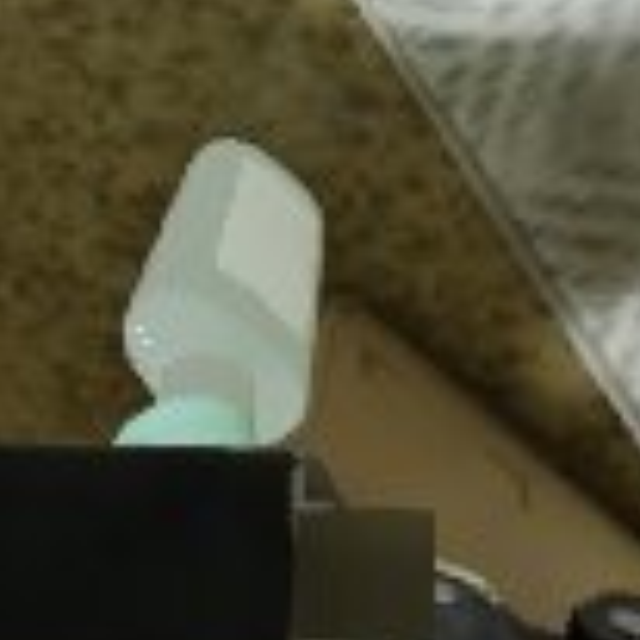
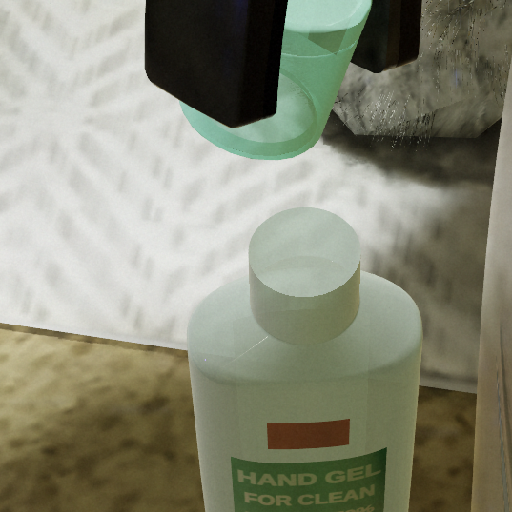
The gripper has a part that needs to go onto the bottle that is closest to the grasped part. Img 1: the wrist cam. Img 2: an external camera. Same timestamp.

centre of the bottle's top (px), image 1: (197, 435)
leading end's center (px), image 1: (182, 457)
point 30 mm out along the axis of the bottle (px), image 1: (169, 547)
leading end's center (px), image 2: (251, 109)
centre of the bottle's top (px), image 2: (304, 251)
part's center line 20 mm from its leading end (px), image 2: (286, 8)
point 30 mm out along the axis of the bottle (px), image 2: (302, 126)
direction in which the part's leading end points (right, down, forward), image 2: [-0.26, 0.66, 0.71]
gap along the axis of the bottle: 2.32 cm
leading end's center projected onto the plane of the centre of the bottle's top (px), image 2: (255, 205)
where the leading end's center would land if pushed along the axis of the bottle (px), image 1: (204, 377)
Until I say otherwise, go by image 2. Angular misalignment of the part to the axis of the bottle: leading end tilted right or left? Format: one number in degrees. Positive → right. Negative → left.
-16.4
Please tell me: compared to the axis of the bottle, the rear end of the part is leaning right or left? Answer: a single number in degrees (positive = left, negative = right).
-16.4
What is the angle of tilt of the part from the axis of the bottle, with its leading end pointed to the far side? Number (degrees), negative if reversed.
-7.0
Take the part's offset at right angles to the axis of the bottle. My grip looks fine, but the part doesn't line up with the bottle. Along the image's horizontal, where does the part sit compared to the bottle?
To the left of it.
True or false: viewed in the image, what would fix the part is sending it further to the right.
True
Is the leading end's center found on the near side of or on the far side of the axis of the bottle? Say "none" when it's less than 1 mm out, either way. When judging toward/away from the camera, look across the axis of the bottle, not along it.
far side
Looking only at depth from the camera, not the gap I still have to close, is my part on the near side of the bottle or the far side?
It's on the far side.
